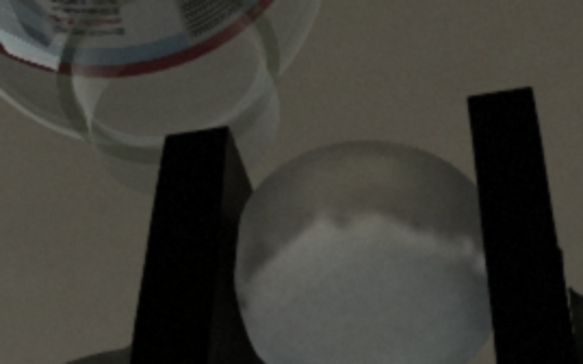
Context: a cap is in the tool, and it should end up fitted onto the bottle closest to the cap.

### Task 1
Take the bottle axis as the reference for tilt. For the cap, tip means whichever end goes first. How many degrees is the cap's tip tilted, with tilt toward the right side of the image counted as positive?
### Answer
16.0°

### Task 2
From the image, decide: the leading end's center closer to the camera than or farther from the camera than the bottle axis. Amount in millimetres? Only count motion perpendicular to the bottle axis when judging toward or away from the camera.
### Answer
7.6 mm farther

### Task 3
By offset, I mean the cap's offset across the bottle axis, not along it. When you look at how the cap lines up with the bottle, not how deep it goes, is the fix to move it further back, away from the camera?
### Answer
No

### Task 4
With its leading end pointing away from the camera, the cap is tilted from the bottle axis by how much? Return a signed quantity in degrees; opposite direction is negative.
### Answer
8.8

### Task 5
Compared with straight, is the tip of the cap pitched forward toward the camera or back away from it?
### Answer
The tip is pitched back away from the camera.

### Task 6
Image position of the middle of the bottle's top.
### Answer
[187, 125]

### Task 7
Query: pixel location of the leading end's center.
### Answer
[366, 243]

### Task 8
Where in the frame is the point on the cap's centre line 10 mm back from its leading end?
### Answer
[367, 304]

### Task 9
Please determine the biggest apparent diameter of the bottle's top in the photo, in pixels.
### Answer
193

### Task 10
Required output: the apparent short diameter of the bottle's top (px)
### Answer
150

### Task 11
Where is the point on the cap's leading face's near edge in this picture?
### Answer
[337, 139]

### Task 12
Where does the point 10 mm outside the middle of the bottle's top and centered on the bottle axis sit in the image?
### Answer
[205, 178]

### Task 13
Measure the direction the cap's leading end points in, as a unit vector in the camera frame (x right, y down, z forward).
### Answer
[-0.02, -0.62, 0.78]

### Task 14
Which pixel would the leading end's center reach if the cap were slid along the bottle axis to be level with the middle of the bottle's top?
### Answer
[314, 128]

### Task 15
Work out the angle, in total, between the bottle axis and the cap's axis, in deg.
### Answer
18.2
